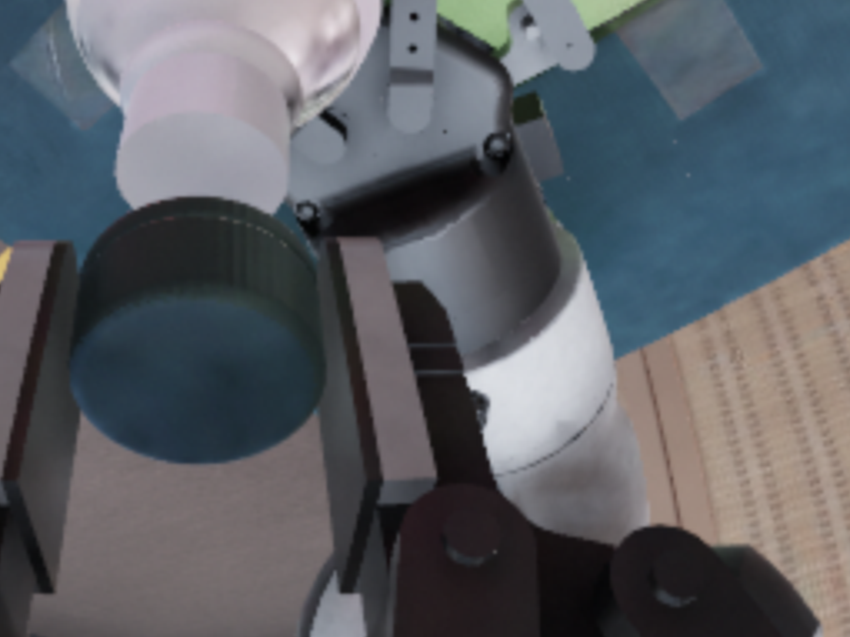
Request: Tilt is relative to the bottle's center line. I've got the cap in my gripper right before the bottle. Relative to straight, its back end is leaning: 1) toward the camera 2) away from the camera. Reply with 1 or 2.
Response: 1

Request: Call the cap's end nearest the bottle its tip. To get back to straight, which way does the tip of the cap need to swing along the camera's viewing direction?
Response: Toward the camera

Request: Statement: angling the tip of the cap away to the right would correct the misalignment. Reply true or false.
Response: true

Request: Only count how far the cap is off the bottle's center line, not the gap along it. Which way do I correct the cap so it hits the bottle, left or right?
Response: left

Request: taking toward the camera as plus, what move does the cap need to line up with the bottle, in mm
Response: -3.7 mm

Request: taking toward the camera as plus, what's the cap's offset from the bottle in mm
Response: +3.7 mm

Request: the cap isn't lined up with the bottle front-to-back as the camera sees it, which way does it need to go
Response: back, away from the camera
